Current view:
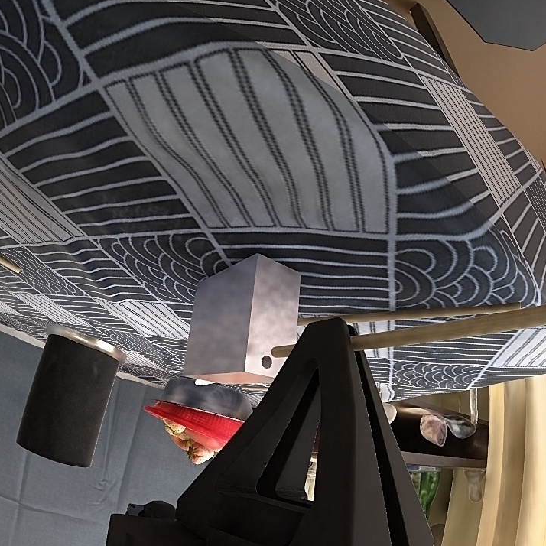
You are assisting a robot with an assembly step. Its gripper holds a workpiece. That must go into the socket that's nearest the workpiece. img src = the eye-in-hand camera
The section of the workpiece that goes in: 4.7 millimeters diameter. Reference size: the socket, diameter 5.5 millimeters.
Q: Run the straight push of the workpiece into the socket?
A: Not yet. Shift the workpiece 3.4 mm down in the image and 2.0 mm away from the camera. Then guide it straight in.
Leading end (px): x=274, y=352
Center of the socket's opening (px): x=266, y=362
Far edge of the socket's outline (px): x=272, y=361
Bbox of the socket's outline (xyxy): [261, 355, 272, 368]
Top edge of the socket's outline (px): x=265, y=355
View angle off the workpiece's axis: 42.0°
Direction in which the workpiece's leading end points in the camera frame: [-0.68, 0.17, 0.72]
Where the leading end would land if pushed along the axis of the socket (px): x=262, y=354
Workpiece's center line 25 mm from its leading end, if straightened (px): x=323, y=344
